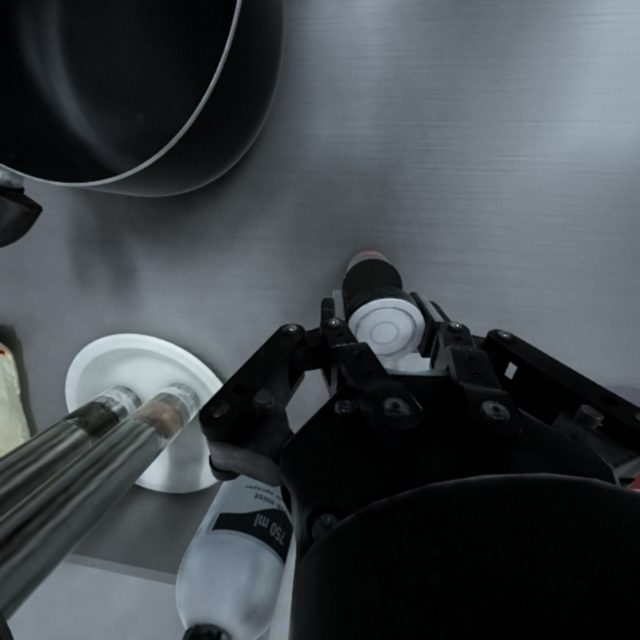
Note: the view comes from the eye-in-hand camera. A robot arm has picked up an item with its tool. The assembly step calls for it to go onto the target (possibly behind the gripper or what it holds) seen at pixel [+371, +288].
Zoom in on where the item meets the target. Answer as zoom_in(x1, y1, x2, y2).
zoom_in(300, 220, 490, 410)
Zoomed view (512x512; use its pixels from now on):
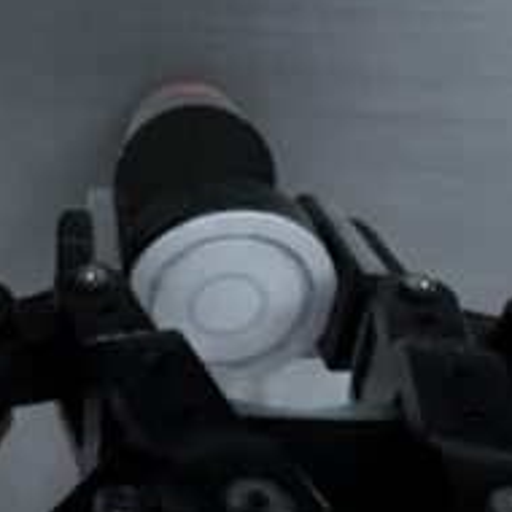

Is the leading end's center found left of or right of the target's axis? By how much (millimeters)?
Right, 3.3 mm

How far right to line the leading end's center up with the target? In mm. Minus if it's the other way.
-3.3

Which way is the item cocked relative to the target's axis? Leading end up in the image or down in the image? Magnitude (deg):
Up, 17.0°

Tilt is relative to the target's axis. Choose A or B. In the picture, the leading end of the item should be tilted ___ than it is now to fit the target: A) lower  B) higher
A

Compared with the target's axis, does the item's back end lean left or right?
Right

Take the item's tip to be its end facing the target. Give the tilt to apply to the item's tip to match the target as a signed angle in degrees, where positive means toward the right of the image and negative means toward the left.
+6.9°

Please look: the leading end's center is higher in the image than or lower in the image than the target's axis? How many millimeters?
Lower, 8.5 mm

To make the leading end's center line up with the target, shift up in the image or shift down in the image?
Up
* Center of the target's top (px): [193, 185]
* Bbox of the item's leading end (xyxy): [116, 178, 318, 343]
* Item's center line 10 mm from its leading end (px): [225, 297]
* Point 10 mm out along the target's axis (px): [195, 193]
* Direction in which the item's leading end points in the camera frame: [0.01, -0.57, 0.82]
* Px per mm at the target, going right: 4.1
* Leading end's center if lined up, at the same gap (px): [202, 226]
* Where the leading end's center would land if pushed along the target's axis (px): [205, 219]
